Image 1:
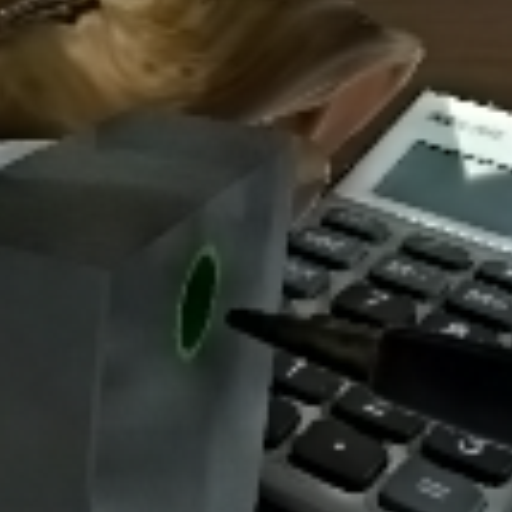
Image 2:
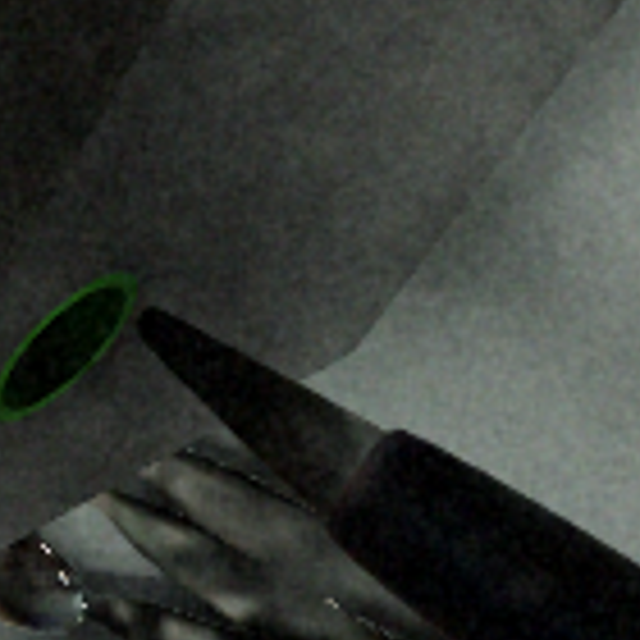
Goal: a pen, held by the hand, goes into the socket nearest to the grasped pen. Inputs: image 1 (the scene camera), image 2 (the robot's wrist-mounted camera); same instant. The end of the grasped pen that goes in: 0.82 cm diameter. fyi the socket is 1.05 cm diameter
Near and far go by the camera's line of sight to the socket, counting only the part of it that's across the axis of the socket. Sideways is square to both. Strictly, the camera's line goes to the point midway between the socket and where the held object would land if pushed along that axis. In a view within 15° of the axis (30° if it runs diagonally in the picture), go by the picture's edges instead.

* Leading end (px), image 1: [226, 315]
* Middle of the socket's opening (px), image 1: [198, 302]
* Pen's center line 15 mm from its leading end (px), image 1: [361, 355]
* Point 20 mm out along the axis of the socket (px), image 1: [383, 345]
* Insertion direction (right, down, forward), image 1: [-0.90, -0.18, 0.40]
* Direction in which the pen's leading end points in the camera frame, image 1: [-0.92, -0.25, 0.29]
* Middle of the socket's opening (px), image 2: [64, 348]
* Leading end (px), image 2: [140, 315]
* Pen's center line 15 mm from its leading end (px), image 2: [336, 463]
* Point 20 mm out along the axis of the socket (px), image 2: [297, 580]
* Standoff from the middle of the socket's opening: 2.1 mm
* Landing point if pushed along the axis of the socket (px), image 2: [117, 292]
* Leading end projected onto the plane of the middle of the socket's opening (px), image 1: [208, 311]
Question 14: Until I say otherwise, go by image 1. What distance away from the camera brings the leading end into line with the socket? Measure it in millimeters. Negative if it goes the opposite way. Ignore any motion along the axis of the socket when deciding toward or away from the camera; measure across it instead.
-4.8
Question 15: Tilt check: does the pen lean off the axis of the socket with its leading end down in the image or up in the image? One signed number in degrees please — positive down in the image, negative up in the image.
-3
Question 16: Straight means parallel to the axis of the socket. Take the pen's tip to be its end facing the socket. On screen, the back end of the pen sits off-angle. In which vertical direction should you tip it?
Up
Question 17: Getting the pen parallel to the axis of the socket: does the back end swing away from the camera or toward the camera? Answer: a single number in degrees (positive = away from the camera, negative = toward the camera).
-7
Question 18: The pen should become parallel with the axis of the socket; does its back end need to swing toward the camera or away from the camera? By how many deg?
Toward, 7°
